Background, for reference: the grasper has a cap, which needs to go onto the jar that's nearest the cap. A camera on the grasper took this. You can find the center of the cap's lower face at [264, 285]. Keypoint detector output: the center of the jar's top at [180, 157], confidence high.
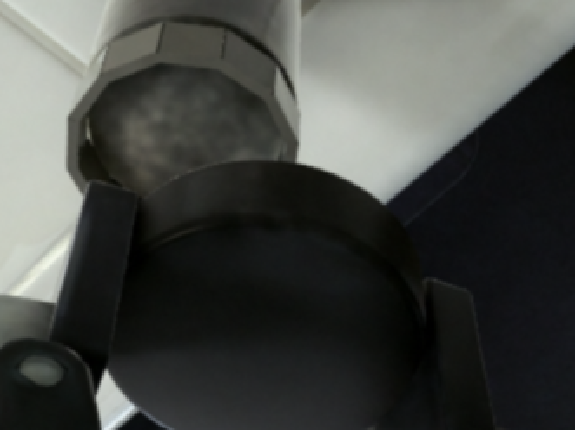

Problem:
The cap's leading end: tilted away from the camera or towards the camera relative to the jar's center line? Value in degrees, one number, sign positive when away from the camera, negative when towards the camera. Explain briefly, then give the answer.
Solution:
Leading end at [264, 285]
10 mm back along its center line: [260, 333]
If it were straight, that would be at [261, 329]
The difference has a component of 4.1 px away from the camera
At about 5.58 px/mm, that's 4.1 / 5.58 = 0.7 mm
Its tail end leans asin(0.7 / 10) = 4° that way, so its leading end points towards the camera
Answer: -4

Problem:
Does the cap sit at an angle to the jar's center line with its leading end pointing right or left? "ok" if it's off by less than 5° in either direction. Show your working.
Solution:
Leading end at [264, 285]
10 mm back along its center line: [260, 333]
If it were straight, that would be at [261, 329]
The difference has a component of 1.3 px left
At about 7.25 px/mm, that's 1.3 / 7.25 = 0.2 mm
Its tail end leans asin(0.2 / 10) = 1° that way, so its leading end points right
Answer: ok

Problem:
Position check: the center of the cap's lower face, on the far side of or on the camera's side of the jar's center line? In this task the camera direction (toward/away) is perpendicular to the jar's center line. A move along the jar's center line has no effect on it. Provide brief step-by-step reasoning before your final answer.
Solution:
Leading end at [264, 285], jar at [180, 157]
Gap along the axis ≈ 36.0 mm
Pushed straight on, it lands at [270, 154]
Its miss has a component of 12.9 px towards the camera
Scale that way ≈ 5.08 px/mm
Offset = 12.9 / 5.08 = 2.5 mm
Answer: Camera's side

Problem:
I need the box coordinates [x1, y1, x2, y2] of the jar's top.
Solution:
[65, 53, 296, 250]

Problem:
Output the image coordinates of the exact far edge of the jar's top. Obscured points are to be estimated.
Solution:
[173, 252]

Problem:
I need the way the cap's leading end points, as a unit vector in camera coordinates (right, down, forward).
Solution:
[0.08, -0.65, 0.75]

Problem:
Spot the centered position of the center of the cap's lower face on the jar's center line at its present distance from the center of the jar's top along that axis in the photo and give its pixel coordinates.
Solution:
[160, 288]
